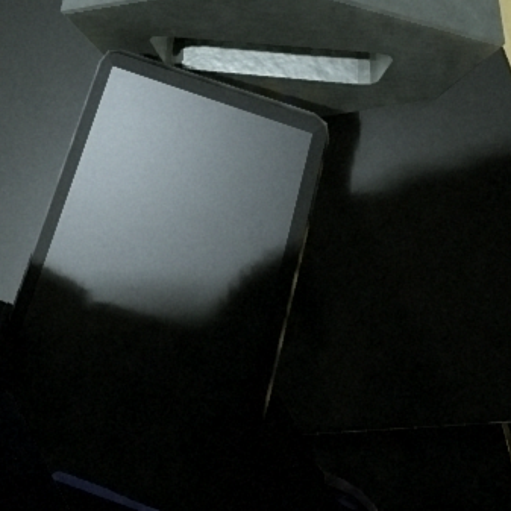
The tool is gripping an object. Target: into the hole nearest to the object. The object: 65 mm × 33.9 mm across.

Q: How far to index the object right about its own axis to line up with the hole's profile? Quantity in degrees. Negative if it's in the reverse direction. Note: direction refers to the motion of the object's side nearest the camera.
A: -6
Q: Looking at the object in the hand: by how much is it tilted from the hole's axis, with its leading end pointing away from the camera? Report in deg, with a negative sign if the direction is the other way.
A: -9
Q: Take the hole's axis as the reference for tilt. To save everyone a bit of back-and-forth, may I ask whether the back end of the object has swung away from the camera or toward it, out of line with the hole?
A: Away
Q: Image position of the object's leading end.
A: (215, 82)
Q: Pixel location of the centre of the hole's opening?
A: (266, 61)
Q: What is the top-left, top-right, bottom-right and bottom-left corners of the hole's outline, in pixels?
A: (145, 34), (396, 54), (374, 85), (166, 66)
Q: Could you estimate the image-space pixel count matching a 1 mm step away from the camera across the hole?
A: 0.9
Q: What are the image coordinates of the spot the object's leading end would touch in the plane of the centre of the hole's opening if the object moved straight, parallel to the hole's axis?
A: (218, 56)
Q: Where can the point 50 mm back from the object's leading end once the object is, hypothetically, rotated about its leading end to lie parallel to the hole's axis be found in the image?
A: (197, 281)
